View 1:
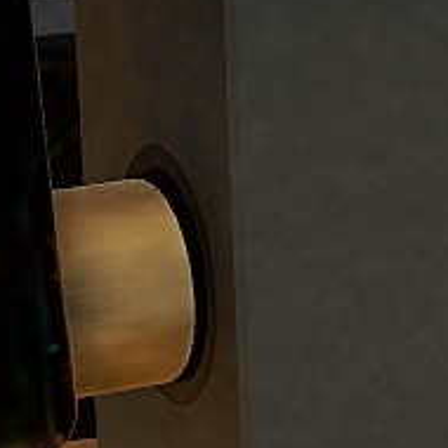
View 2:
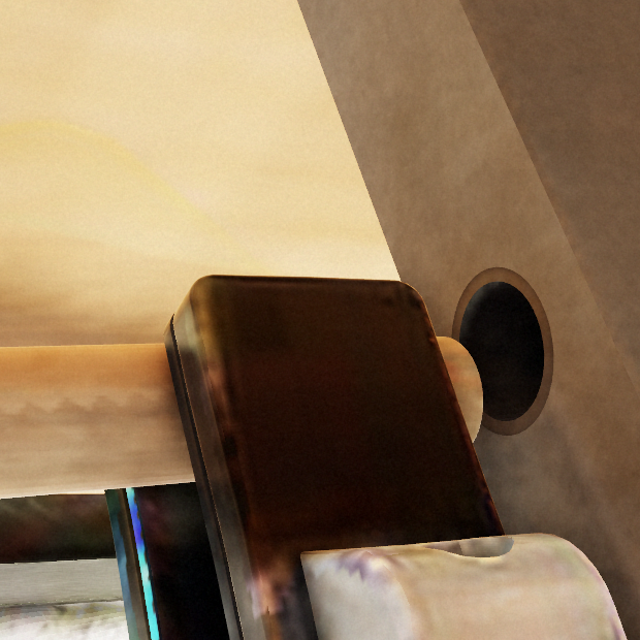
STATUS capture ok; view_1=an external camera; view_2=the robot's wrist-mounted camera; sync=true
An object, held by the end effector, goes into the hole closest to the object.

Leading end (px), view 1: [161, 279]
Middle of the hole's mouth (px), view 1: [165, 275]
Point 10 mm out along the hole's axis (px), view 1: [4, 297]
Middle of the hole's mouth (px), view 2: [499, 351]
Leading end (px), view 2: [450, 397]
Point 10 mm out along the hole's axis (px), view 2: [409, 357]
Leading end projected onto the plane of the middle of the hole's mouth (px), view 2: [472, 395]
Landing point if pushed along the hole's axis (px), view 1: [204, 273]
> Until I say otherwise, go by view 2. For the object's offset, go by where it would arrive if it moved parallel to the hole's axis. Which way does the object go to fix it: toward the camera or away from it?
Toward the camera, 4.9 mm.
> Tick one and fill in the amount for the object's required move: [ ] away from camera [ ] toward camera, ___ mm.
Toward camera, 4.9 mm
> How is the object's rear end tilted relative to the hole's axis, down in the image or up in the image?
Up
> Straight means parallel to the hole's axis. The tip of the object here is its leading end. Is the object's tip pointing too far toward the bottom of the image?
Yes
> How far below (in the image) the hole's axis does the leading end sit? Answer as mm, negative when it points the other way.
+3.9
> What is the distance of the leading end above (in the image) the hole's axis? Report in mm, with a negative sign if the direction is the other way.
-3.9
